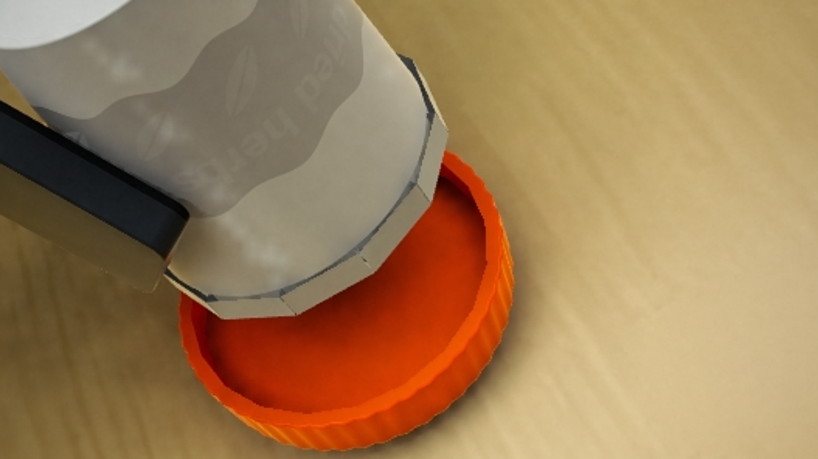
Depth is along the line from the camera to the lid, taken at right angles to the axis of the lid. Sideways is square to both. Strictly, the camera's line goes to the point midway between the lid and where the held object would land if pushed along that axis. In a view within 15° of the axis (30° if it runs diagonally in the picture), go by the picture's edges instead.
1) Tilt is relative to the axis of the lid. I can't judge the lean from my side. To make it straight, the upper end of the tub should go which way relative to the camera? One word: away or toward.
toward

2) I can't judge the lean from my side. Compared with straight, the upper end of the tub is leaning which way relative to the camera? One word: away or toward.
away

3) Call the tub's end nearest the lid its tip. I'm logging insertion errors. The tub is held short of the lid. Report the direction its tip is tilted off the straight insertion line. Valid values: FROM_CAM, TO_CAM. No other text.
TO_CAM

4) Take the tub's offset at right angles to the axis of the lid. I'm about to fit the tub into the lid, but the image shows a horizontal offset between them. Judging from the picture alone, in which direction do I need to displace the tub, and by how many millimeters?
Left, 3 mm.

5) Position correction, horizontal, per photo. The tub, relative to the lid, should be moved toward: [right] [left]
Left

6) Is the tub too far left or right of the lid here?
right

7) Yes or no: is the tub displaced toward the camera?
No

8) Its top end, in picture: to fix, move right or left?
right

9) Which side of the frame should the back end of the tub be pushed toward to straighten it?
Right

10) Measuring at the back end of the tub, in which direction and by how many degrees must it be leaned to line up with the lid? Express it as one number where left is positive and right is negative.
-5°
